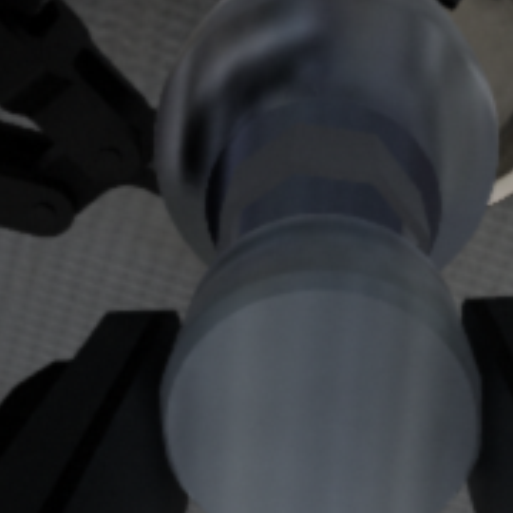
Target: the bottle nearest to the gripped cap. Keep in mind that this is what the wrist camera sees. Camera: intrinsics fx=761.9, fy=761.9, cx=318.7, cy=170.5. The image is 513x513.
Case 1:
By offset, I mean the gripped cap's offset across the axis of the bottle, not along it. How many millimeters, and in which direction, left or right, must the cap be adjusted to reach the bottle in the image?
0.8 mm, left

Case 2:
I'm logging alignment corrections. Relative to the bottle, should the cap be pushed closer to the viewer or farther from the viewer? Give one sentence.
It should be pushed closer to the viewer.

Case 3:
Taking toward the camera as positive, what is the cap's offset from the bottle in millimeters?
-7.7 mm

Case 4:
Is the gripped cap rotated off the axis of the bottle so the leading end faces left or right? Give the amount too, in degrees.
1° left

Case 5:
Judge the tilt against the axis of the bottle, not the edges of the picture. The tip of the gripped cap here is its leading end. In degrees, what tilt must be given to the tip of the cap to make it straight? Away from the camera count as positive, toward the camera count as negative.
-6°

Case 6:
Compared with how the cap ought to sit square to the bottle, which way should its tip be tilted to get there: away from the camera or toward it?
Toward it
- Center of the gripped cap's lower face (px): [322, 342]
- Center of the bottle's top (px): [319, 262]
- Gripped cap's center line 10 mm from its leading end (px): [321, 391]
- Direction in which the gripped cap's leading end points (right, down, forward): [0.01, -0.29, 0.96]
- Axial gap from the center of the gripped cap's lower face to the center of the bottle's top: 4.8 mm
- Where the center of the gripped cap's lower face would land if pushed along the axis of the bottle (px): [323, 318]
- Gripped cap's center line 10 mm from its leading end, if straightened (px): [319, 399]
